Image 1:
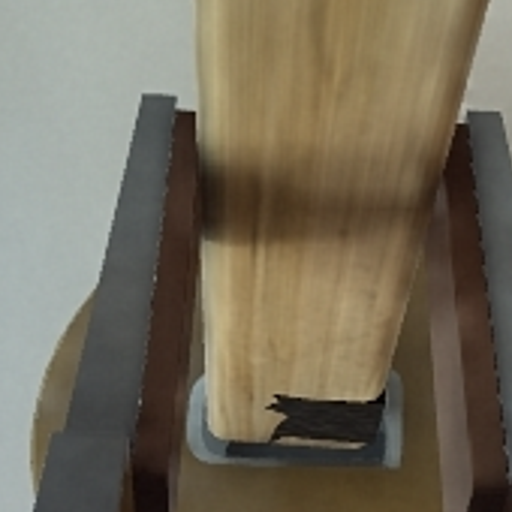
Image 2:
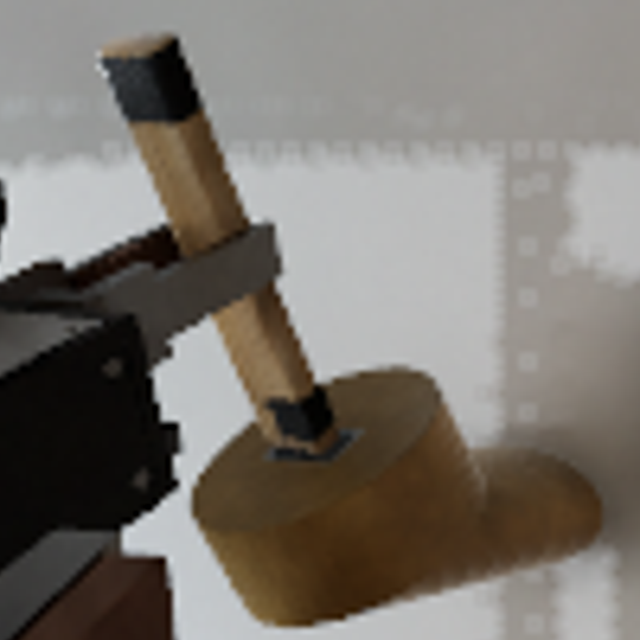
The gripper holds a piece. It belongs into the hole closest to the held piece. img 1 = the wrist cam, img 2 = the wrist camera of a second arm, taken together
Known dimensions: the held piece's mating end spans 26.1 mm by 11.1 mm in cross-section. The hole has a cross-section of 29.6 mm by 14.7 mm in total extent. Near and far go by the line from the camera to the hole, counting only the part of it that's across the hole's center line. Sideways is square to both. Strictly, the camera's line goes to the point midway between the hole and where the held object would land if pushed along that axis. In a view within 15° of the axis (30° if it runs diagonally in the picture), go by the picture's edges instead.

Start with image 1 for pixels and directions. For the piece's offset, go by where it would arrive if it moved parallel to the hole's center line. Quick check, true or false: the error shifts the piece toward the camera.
True

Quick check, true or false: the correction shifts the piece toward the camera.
False

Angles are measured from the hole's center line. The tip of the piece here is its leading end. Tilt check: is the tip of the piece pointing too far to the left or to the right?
left

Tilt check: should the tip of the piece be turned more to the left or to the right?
right

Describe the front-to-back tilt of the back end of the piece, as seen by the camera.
Leaning toward the camera

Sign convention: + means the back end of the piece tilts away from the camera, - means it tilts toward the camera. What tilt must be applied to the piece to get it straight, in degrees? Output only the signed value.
+4
